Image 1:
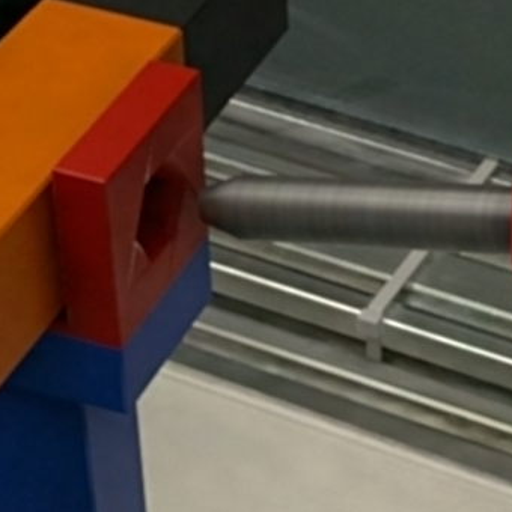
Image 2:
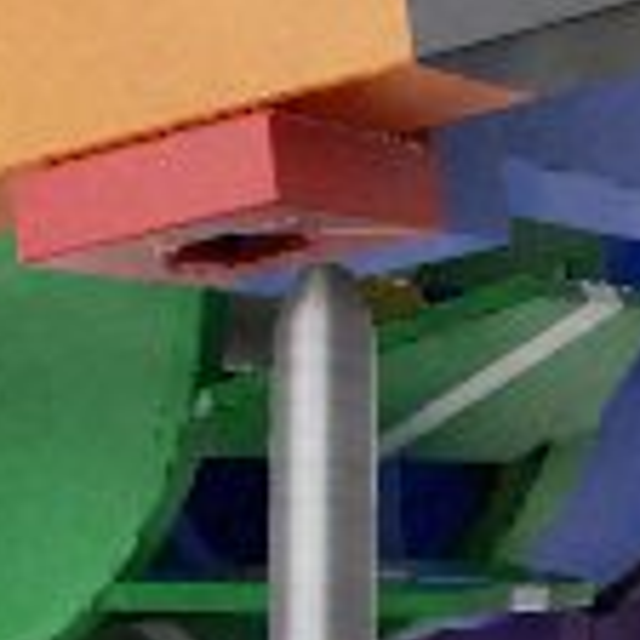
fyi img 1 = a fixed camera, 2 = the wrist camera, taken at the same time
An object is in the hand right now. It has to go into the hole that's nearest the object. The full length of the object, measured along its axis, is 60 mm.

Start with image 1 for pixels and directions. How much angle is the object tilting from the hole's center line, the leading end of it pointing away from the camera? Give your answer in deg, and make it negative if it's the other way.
8.6
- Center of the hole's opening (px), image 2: (236, 248)
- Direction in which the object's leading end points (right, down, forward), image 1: [-0.95, -0.06, 0.32]

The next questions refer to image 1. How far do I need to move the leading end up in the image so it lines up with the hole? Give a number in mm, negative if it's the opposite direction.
-1.3

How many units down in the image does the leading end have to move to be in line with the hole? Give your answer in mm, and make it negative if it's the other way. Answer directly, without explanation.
1.3
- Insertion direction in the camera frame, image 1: [-0.95, -0.24, 0.18]
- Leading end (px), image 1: (204, 205)
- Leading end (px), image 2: (325, 270)
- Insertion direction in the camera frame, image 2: [-0.12, -0.99, -0.06]

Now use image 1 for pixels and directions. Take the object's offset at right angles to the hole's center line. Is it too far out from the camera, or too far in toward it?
Too far out from the camera, 4.8 mm.

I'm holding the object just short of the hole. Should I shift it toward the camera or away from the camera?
I should shift it toward the camera.
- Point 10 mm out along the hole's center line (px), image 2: (257, 421)
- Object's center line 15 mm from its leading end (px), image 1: (357, 212)
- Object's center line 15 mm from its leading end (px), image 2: (323, 524)
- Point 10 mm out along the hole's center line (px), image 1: (267, 236)
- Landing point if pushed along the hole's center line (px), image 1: (184, 200)
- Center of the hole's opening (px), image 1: (160, 209)
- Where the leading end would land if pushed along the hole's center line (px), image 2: (321, 236)
